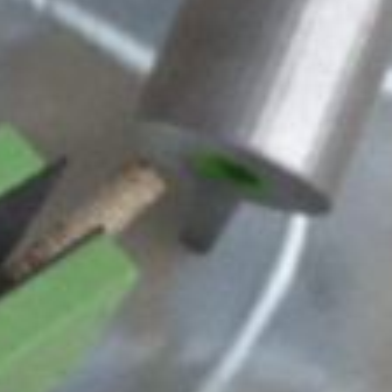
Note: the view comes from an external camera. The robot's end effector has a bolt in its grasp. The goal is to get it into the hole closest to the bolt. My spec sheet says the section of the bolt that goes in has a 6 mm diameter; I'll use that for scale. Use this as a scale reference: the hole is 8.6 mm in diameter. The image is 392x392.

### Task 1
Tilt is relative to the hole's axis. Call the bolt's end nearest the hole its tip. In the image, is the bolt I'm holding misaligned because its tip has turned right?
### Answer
Yes
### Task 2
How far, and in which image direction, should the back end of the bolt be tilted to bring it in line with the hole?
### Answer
25° to the right
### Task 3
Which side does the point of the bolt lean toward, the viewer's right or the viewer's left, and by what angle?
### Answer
The viewer's right, 25°
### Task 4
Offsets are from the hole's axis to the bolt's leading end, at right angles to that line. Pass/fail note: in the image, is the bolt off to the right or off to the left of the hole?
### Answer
Off to the left
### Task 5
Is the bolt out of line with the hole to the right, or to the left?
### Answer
left
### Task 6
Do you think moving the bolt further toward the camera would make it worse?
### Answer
No
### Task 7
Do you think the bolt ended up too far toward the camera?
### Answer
No
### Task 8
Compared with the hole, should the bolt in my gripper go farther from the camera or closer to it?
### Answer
It should go closer to the camera.
